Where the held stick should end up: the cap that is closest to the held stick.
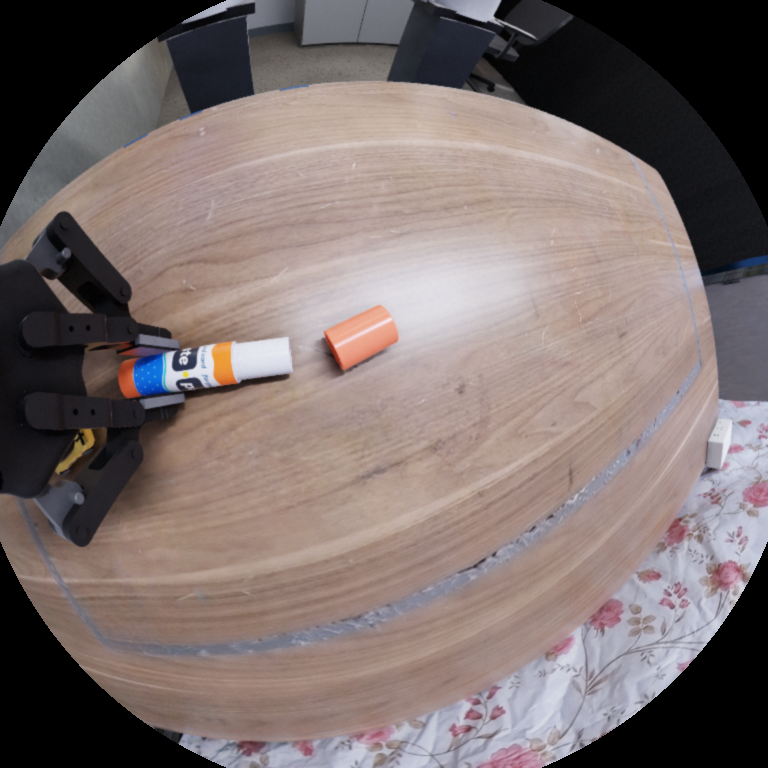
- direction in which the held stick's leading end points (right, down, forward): [0.95, -0.13, 0.27]
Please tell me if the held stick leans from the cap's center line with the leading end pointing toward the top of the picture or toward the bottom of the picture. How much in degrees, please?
down, 21 deg
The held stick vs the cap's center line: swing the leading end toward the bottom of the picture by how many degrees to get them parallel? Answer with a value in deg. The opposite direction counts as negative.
-21
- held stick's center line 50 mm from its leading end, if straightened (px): (217, 396)
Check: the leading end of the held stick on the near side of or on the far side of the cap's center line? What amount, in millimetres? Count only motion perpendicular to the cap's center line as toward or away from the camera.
Can't tell exactly from this view: probably between 12.0 mm to the near side and 14.0 mm to the far side. A closer look or another angle would help.
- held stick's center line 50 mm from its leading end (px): (207, 366)
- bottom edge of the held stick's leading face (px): (292, 373)
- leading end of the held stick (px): (290, 355)
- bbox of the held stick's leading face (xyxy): [288, 337, 292, 373]
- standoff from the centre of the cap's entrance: 22.8 mm
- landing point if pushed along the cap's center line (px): (325, 336)
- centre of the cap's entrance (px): (333, 350)
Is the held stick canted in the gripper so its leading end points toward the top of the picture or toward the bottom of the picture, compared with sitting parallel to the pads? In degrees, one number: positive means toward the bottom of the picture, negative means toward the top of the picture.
0
